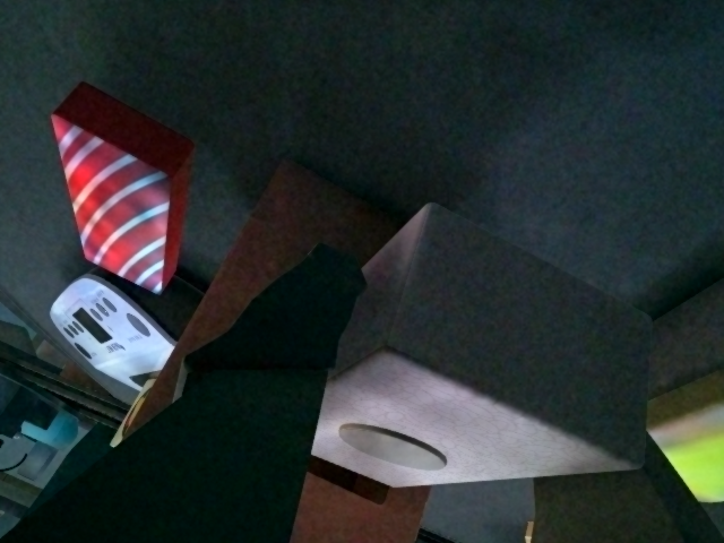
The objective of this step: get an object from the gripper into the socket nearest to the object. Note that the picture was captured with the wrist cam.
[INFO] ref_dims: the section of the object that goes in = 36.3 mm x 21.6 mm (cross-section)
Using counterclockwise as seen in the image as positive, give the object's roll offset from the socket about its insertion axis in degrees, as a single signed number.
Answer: 3.2
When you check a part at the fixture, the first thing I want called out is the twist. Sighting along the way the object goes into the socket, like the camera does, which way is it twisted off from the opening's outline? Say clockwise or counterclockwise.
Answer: counterclockwise
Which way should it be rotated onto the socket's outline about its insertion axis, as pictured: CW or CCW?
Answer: CW
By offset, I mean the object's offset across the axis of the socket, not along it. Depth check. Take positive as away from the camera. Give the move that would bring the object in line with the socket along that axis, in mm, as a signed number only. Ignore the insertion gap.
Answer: -2.7
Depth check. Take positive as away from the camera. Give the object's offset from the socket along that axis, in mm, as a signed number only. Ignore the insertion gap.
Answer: +2.7
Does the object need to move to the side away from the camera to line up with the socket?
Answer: No
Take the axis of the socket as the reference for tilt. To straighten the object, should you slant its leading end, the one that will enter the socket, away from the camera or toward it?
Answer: away
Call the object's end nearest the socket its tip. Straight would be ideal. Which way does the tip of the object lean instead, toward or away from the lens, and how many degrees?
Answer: Toward the lens, 1.6°
